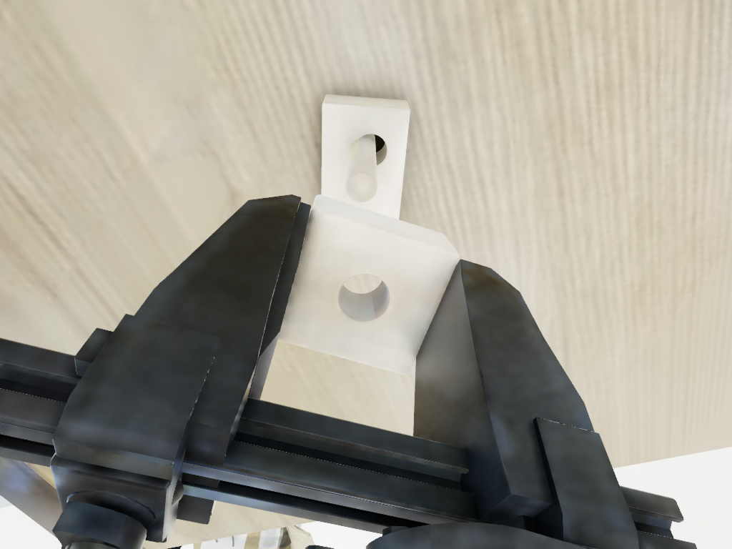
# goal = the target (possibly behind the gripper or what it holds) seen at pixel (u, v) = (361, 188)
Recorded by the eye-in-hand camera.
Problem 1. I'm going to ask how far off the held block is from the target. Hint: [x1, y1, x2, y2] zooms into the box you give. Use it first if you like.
[160, 110, 450, 400]
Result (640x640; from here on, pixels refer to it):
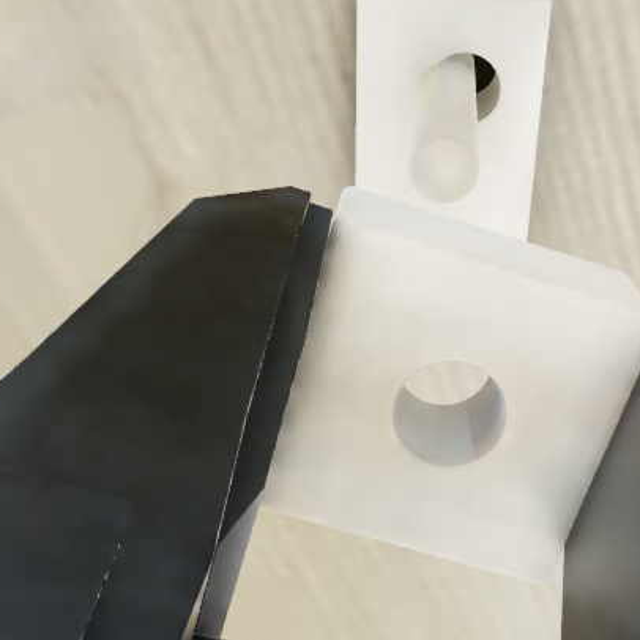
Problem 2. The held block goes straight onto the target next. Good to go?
Not yet. Swing the held block's back end 2.5 deg to the left and 12.3 deg away from the viewer, pivoting on its leading end. Shift the held block 0.8 mm to the left and 7.1 mm toward the viewer. Then guide it straight on.
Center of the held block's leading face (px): (445, 359)
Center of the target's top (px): (443, 172)
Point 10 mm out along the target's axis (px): (442, 203)
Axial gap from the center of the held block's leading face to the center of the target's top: 34.0 mm
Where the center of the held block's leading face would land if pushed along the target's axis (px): (448, 222)
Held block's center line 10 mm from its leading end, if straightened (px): (443, 414)
